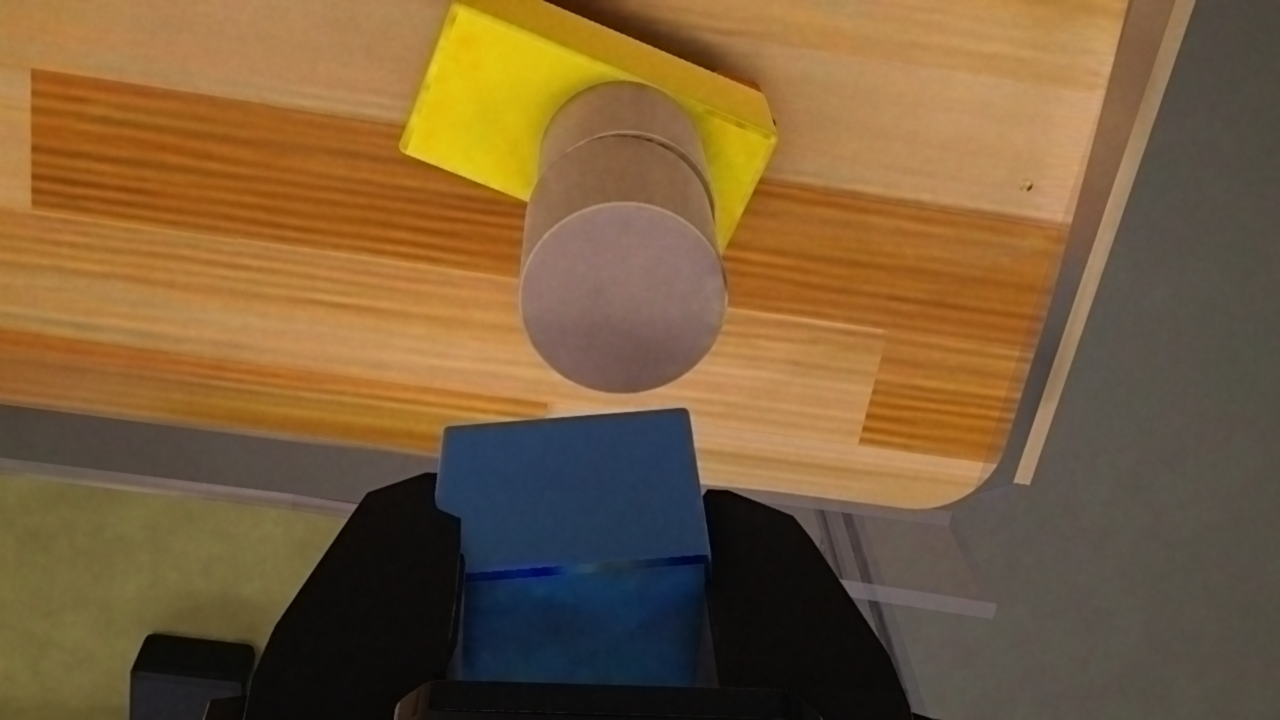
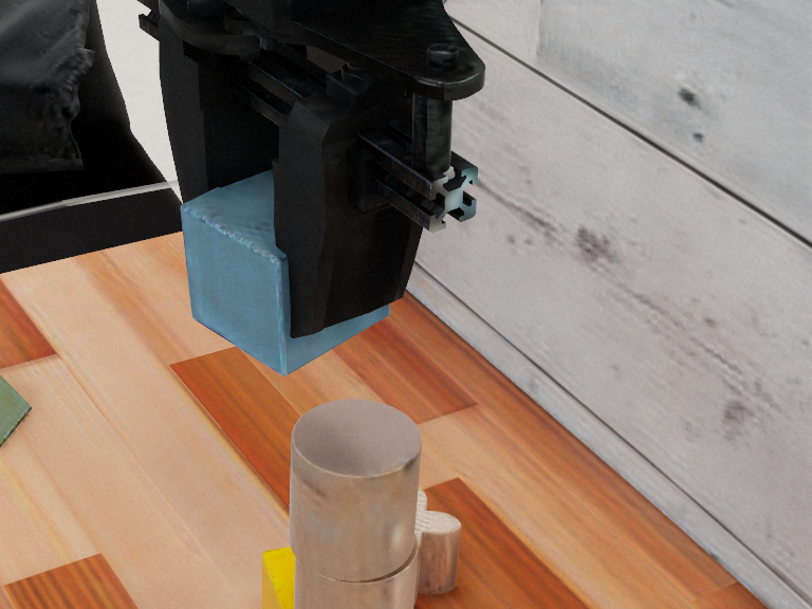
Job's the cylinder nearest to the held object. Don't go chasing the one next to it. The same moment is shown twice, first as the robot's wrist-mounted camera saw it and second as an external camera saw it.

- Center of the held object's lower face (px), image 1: [576, 517]
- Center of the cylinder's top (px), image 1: [623, 302]
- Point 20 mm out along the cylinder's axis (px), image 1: [627, 364]
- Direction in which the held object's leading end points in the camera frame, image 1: [-0.04, -0.51, 0.86]
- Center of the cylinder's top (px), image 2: [356, 435]
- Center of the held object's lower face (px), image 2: [291, 317]
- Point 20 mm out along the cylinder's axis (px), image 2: [360, 361]
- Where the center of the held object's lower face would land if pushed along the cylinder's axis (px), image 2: [288, 444]
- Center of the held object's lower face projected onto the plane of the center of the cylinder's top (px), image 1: [576, 394]
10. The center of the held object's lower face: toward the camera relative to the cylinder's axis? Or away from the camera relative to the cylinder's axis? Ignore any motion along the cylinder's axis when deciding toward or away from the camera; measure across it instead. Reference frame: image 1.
Away
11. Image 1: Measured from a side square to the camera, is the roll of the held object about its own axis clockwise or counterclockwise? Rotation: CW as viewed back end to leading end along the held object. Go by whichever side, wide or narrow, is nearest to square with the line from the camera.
Counterclockwise
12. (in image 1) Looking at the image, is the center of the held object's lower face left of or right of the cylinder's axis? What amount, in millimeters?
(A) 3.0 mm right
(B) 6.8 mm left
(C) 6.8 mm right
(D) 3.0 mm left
B
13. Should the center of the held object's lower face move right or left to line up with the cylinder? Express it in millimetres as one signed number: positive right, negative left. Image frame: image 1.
6.8
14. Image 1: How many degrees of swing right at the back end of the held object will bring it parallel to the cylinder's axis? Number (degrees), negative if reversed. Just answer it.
0
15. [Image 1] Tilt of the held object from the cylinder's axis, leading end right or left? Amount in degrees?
0°
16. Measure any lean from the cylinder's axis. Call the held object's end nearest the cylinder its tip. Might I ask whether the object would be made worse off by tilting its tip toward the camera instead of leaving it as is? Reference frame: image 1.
Yes
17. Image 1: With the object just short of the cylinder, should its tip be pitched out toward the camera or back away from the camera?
Back away from the camera
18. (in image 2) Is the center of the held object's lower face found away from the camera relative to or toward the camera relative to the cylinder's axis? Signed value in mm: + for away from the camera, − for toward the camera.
-4.1
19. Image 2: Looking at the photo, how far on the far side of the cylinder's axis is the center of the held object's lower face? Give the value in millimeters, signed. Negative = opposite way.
-4.1
